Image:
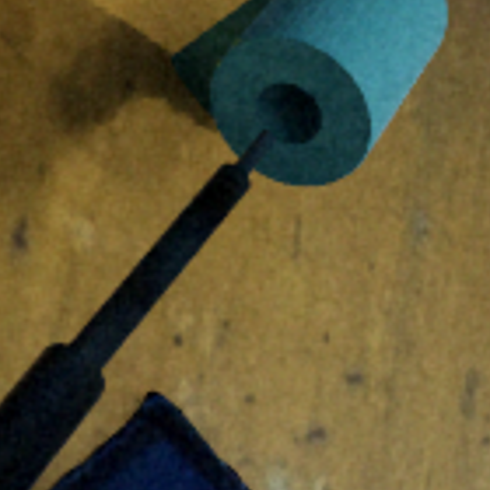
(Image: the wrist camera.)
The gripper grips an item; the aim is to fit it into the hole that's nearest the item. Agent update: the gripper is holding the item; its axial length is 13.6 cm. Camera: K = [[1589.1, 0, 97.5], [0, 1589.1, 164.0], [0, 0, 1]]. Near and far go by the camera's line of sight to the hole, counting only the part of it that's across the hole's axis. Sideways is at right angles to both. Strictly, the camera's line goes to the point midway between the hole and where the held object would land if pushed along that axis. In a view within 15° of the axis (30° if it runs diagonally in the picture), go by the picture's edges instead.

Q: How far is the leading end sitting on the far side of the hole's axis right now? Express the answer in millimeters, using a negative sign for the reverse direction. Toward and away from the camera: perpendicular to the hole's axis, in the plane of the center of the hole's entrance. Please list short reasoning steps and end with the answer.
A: Leading end at (268, 137), hole at (288, 113)
Gap along the axis ≈ 6.5 mm
Pushed straight in, it lands at (286, 113)
Its miss has a component of 0.9 px further from the camera
Scale that way ≈ 5.99 px/mm
Offset = 0.9 / 5.99 = 0.2 mm
Answer: +0.2

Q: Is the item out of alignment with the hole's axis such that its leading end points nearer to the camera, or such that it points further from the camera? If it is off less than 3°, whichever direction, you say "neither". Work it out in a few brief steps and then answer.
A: Leading end at (268, 137)
50 mm back along its center line: (61, 395)
If it were straight, that would be at (92, 367)
The difference has a component of 45.3 px further from the camera
At about 5.99 px/mm, that's 45.3 / 5.99 = 7.6 mm
Its tail end leans asin(7.6 / 50) = 9° that way, so its leading end points nearer to the camera
Answer: Nearer

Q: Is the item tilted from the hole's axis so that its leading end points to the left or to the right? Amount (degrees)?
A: 1° right
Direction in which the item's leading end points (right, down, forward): [0.53, -0.58, 0.62]
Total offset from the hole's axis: 0.3 mm
